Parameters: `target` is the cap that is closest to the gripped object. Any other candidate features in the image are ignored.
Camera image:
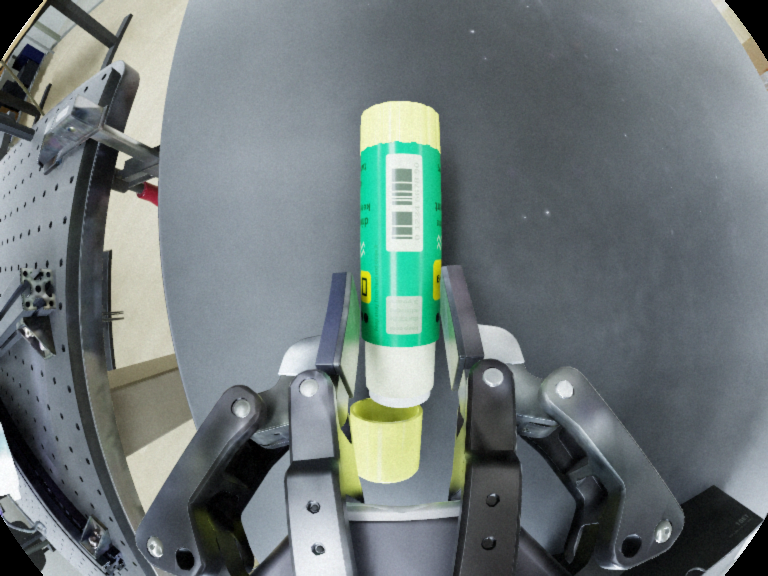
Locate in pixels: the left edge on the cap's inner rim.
(353, 407)

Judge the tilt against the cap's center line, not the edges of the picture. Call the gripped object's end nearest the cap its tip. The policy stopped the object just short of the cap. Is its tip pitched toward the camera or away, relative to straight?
Its tip is pitched away from the camera.

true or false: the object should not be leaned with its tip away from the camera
true

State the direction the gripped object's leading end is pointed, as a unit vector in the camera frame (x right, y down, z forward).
[0.00, 0.99, 0.12]

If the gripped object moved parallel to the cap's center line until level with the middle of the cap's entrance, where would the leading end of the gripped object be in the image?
(399, 411)

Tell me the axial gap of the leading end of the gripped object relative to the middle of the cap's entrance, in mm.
8.0

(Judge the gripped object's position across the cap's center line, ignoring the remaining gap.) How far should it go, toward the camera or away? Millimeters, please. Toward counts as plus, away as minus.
-3.1 mm

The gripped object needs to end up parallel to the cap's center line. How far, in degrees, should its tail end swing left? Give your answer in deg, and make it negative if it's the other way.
-1

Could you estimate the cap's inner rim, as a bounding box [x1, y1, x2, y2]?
[353, 397, 418, 421]

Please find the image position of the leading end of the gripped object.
(399, 393)

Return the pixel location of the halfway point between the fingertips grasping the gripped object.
(399, 289)

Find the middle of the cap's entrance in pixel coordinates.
(386, 408)
